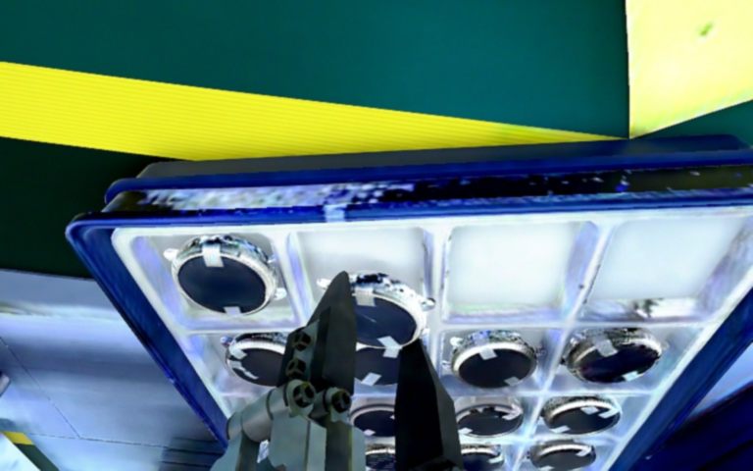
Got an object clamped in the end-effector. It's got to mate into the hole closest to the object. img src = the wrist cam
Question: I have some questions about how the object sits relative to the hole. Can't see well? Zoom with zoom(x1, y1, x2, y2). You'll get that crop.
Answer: zoom(260, 121, 610, 471)
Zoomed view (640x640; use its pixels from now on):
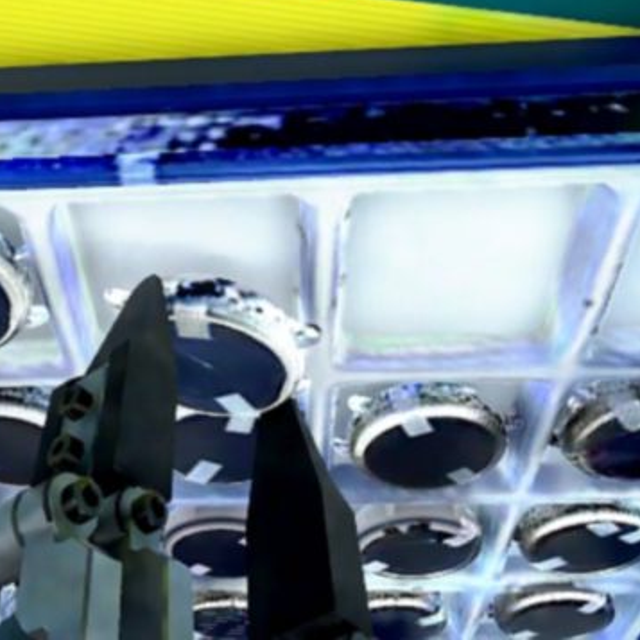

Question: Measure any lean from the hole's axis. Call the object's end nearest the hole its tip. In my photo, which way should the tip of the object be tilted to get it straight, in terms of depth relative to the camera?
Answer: Away from the camera

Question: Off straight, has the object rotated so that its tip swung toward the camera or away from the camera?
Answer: Toward the camera

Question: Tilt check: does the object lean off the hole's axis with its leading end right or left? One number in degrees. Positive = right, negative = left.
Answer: 8

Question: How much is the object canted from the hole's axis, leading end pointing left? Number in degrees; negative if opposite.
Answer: -8

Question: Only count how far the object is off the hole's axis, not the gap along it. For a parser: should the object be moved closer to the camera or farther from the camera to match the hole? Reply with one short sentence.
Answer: It should be moved closer to the camera.

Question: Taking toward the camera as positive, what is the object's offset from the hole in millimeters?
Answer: -8.1 mm

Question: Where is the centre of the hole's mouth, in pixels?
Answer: x=187, y=292

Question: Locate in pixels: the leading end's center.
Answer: x=213, y=327

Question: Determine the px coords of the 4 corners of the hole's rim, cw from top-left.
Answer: x=40, y=201, x=313, y=194, x=309, y=368, x=88, y=370

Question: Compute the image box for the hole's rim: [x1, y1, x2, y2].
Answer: [40, 194, 313, 370]

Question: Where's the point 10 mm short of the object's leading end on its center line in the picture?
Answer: x=205, y=361

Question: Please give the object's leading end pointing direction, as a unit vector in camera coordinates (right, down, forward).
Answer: [0.19, -0.69, 0.69]

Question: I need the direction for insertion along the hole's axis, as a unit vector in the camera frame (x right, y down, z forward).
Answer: [0.04, -0.66, 0.75]

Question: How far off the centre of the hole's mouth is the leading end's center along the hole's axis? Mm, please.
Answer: 3.0 mm

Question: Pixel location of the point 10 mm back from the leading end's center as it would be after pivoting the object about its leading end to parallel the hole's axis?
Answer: x=211, y=360

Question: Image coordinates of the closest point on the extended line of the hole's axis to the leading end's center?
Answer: x=186, y=302

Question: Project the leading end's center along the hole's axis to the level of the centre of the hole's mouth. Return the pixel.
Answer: x=214, y=317

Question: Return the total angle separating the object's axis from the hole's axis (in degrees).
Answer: 9°
